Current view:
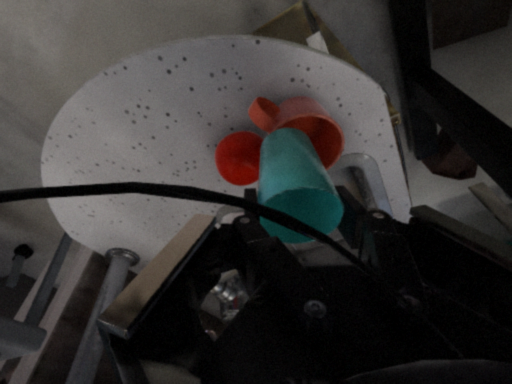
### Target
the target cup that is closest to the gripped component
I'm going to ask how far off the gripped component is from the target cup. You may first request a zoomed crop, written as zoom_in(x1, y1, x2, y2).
zoom_in(160, 30, 360, 230)
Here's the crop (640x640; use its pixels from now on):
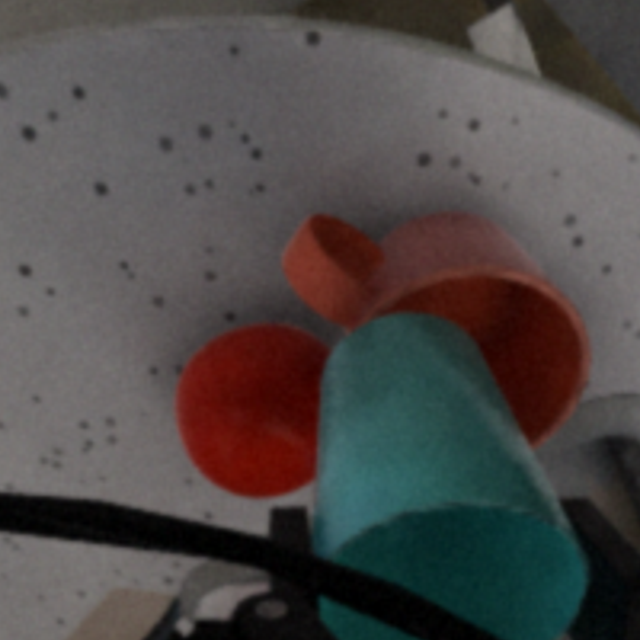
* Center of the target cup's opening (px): (463,382)
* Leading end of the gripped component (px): (402,381)
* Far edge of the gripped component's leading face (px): (416,442)
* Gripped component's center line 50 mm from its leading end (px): (434,540)
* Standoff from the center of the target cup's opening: 3 mm
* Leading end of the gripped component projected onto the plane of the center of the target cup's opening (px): (401,373)
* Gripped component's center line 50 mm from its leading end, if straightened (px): (427,540)
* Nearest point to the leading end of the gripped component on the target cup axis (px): (464,390)
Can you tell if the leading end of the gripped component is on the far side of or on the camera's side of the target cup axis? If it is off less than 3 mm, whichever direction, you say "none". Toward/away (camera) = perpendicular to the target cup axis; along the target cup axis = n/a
Camera's side
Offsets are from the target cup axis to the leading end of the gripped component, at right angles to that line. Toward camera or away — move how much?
6 mm away from the camera.
